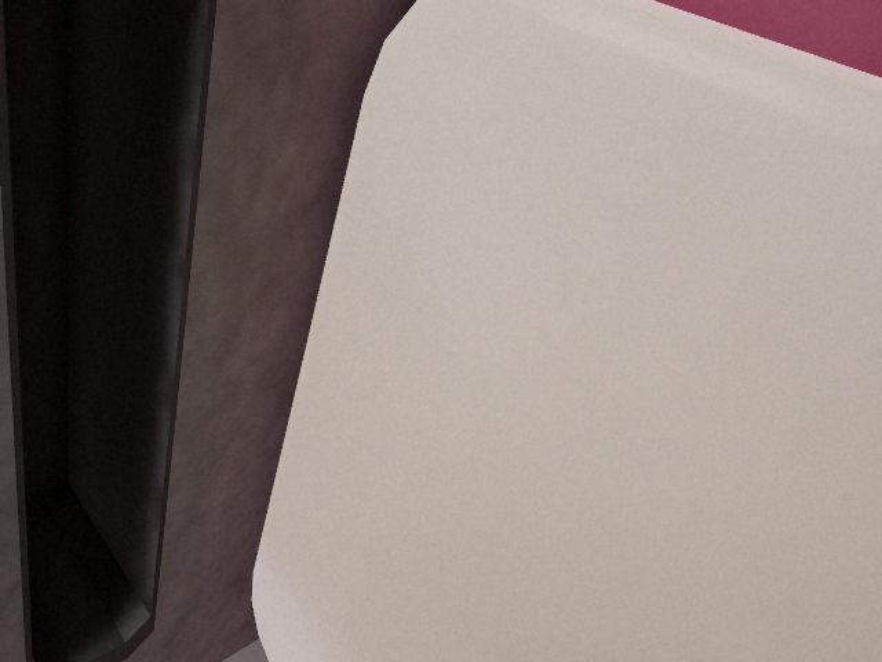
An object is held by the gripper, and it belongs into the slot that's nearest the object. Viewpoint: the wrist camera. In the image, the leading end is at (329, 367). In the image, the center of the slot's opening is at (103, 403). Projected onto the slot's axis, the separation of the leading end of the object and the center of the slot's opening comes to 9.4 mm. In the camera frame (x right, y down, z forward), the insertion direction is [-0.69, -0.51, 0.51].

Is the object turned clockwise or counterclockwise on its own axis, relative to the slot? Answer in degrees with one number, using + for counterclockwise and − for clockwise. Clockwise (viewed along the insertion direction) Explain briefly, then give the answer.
Across its leading end, its midline runs from (276, 574) to (415, 34)
Matched to the slot, that would run from (278, 573) to (412, 33)
So it's rolled about 1° clockwise
So: -1

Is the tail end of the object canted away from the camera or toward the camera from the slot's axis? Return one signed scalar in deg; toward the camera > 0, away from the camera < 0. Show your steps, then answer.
If it were straight, the object would be seen about 53° from end-on
It's seen about 54° from end-on
Its tail end leans 54 - 53 = 1° away from the camera, so its leading end points toward the camera
So: -1

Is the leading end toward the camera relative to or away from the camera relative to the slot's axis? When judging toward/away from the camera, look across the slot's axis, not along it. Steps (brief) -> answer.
Leading end at (329, 367), slot at (103, 403)
Gap along the axis ≈ 9.4 mm
Pushed straight in, it lands at (280, 323)
Its miss has a component of 49.7 px away from the camera
Scale that way ≈ 6.81 px/mm
Offset = 49.7 / 6.81 = 7.3 mm
So: away

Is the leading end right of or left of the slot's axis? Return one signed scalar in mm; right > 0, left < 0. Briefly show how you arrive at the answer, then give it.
Leading end at (329, 367), slot at (103, 403)
Gap along the axis ≈ 9.4 mm
Pushed straight in, it lands at (280, 323)
Its miss has a component of 182.6 px right
Scale that way ≈ 9.92 px/mm
Offset = 182.6 / 9.92 = 18.4 mm
So: 18.4

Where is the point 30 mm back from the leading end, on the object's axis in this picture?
(547, 564)

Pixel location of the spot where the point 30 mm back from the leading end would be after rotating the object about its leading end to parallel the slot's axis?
(547, 562)
